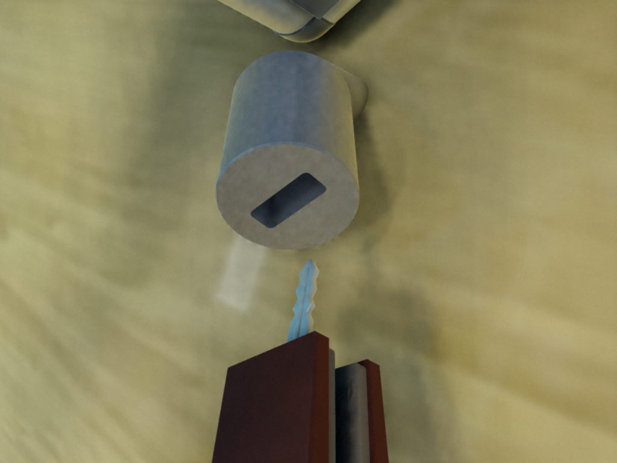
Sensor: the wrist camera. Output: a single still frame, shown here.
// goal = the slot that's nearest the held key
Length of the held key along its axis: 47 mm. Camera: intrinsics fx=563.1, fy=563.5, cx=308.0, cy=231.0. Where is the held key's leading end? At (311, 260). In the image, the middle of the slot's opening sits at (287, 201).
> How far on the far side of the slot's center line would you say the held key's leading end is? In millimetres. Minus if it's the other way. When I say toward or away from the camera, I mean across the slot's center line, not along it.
8.8

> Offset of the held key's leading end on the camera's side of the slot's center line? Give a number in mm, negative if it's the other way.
-8.8

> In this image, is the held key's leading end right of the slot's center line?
Yes

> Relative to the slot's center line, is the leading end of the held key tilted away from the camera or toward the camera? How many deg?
Toward, 13°

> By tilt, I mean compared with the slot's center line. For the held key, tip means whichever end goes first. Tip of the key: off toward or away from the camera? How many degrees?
Toward, 13°

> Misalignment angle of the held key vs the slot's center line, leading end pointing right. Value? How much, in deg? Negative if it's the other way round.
7
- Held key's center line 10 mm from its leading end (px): (304, 303)
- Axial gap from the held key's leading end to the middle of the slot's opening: 8.7 mm
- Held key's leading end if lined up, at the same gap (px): (286, 230)
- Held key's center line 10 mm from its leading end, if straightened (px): (310, 297)
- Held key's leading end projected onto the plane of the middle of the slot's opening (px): (311, 231)
